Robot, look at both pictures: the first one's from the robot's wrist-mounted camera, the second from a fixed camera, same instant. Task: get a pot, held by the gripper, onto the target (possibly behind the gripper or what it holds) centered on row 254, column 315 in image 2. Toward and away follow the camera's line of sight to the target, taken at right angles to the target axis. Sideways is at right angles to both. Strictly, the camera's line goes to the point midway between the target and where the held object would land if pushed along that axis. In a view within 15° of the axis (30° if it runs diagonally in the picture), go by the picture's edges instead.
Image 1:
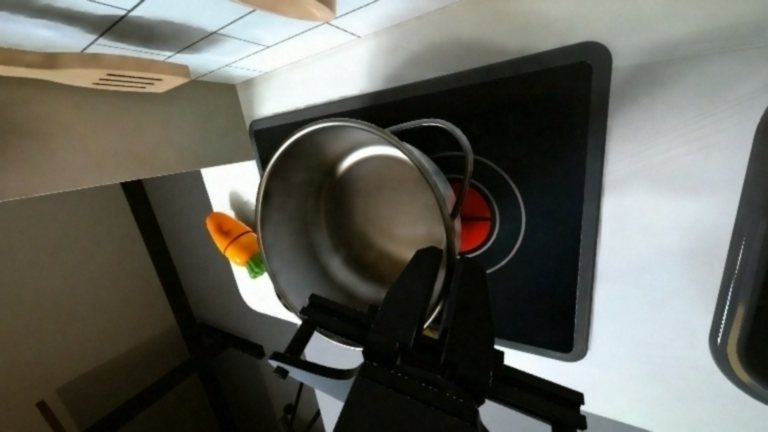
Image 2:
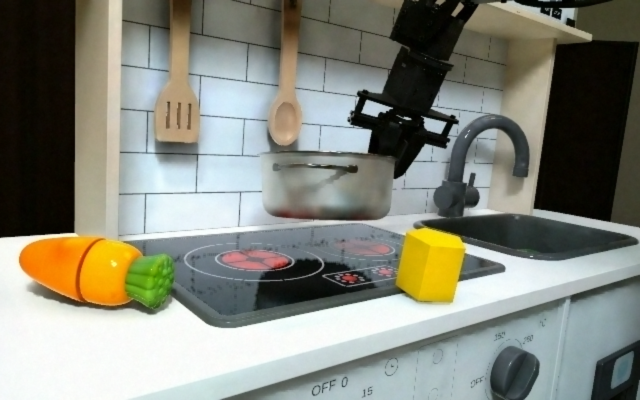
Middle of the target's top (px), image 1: [383, 222]
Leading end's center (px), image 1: [382, 221]
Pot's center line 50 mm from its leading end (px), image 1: [338, 240]
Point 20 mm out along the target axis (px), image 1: [370, 231]
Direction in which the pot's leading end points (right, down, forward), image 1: [0.45, -0.18, 0.88]
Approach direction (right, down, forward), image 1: [0.48, -0.31, 0.82]
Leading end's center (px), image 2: [326, 217]
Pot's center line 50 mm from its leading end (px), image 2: [327, 159]
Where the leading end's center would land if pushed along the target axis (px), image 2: [323, 249]
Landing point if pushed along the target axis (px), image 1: [400, 209]
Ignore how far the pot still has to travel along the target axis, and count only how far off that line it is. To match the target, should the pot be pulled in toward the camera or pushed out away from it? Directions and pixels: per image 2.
Pulled in
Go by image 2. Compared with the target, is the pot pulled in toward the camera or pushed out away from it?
Pushed out
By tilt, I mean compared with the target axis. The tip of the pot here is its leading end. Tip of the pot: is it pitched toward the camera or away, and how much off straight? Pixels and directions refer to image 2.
Toward, 7.7°
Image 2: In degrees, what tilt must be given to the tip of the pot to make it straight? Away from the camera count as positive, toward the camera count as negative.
+7.7°
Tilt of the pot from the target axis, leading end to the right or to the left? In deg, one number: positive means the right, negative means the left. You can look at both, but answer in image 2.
2.5
